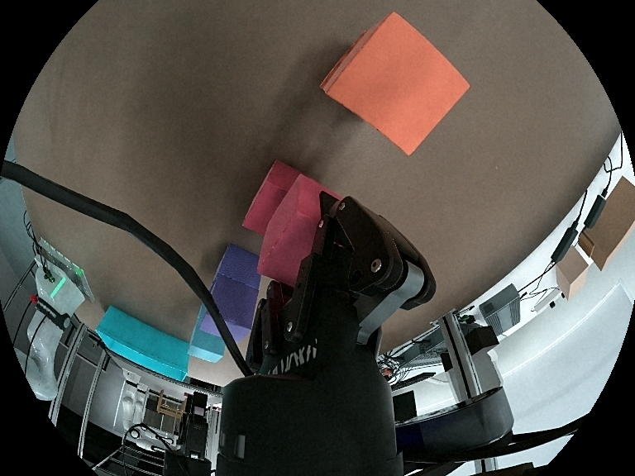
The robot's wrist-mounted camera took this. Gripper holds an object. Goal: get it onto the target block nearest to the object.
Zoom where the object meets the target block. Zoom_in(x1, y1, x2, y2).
zoom_in(230, 90, 450, 310)
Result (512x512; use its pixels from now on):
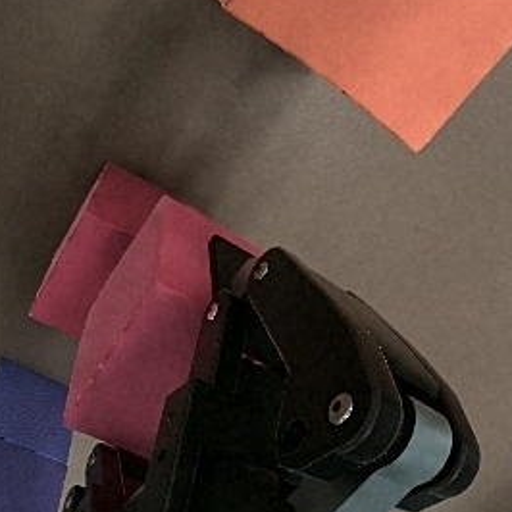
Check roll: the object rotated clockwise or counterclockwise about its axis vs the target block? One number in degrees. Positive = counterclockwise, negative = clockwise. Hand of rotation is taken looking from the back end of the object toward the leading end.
1
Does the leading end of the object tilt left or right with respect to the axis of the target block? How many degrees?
Right, 1°
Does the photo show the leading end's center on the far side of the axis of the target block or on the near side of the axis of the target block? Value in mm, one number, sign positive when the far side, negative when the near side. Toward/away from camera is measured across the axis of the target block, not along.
-18
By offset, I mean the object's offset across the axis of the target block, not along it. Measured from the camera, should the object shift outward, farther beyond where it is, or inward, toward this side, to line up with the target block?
Outward
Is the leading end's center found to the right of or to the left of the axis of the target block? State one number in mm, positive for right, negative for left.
28
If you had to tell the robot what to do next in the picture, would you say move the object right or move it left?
I'd say move it left.
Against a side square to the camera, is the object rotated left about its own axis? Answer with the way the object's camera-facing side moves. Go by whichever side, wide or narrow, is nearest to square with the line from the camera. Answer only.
No
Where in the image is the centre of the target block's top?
(117, 298)
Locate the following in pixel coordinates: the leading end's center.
(190, 291)
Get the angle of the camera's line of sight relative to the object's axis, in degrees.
34°
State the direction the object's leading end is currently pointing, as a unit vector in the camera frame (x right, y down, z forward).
[-0.01, -0.64, 0.77]
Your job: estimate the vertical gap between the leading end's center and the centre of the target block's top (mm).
16 mm
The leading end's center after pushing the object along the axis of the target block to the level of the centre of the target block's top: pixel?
(190, 269)
